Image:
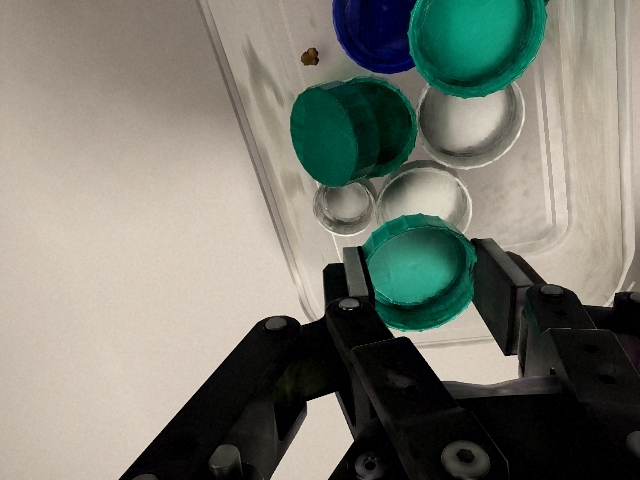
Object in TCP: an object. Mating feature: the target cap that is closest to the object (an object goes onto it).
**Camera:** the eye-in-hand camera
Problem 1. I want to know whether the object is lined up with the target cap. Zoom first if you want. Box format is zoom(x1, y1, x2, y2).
zoom(300, 150, 530, 380)
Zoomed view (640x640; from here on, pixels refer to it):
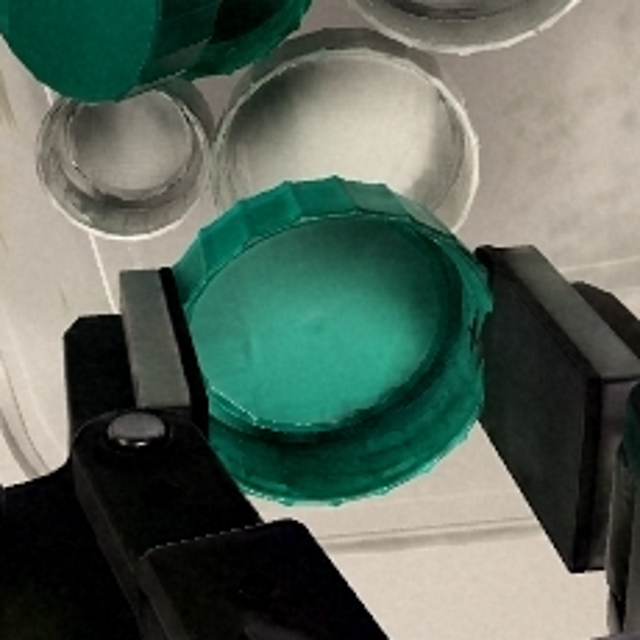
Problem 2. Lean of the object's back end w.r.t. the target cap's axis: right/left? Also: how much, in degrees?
Right, 12°
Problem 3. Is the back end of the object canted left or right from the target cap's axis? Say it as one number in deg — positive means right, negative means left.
12
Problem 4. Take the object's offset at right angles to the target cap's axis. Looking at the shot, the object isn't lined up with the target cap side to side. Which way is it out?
Left
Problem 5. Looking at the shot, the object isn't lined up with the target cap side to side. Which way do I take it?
Right
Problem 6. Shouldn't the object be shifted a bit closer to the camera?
Yes
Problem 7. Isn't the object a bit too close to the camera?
No
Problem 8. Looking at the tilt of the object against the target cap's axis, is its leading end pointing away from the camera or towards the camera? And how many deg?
0°
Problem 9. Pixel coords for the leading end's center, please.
(313, 317)
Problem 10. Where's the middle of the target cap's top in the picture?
(342, 174)
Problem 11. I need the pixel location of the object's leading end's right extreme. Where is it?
(472, 303)
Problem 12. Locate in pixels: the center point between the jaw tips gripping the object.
(317, 336)
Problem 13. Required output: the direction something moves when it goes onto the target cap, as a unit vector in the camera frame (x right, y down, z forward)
[0.18, -0.46, 0.87]
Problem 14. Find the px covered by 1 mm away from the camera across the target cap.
6.1
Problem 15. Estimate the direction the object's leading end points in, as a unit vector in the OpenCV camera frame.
[-0.02, -0.45, 0.89]
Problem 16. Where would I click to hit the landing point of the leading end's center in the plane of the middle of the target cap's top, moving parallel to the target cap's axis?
(317, 186)
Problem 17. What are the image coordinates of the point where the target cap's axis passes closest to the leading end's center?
(343, 303)
